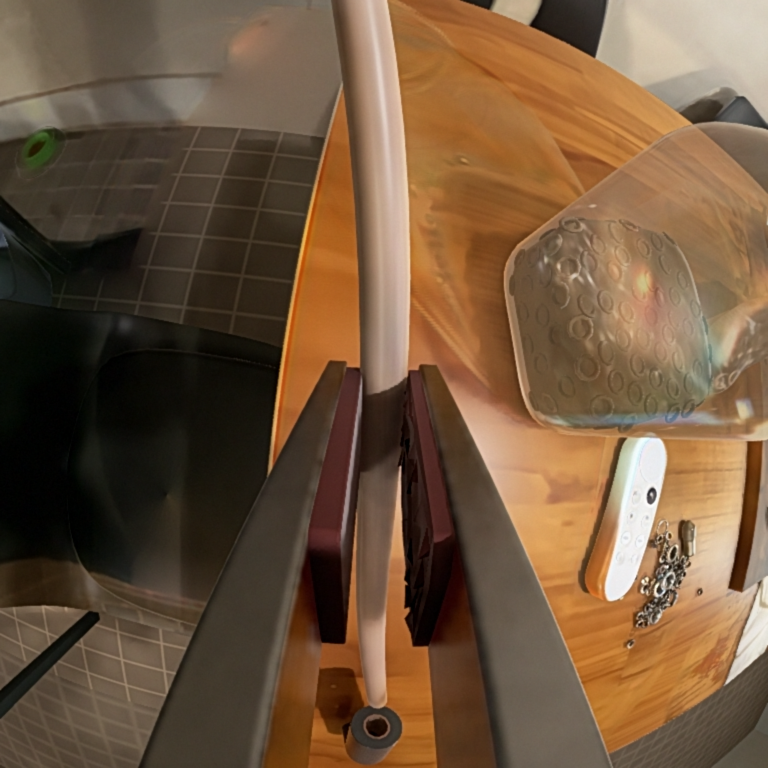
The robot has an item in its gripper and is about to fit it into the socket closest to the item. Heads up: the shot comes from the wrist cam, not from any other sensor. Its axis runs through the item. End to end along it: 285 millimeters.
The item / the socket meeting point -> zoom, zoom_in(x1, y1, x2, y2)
zoom_in(320, 668, 420, 768)
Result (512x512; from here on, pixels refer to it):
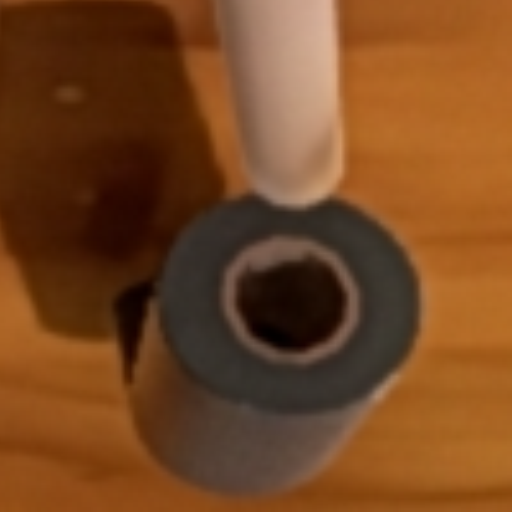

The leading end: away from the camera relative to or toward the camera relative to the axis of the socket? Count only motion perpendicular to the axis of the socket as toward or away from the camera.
away

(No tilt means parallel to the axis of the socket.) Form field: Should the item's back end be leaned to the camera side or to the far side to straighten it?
The back end should be leaned 3.9° to the far side.

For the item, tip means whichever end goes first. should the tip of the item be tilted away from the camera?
no

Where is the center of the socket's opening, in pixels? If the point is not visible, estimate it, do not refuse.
(290, 299)

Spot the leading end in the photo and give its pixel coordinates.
(292, 163)

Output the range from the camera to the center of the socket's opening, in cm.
22.0 cm

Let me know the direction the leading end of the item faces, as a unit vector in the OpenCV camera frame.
[0.01, 0.90, 0.43]

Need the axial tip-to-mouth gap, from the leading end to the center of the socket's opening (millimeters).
30.9

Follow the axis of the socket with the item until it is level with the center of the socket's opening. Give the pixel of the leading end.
(257, 253)
